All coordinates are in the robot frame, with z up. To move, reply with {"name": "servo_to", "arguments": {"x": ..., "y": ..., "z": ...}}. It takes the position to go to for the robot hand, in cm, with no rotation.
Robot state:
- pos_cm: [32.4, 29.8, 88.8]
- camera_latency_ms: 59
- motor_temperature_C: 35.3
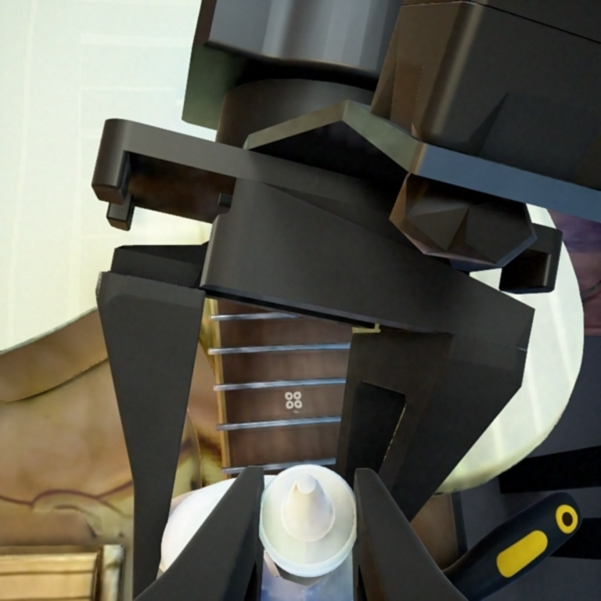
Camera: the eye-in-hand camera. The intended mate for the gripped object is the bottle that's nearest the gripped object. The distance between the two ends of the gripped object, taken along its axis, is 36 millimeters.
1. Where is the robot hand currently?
[32.4, 29.8, 88.8]
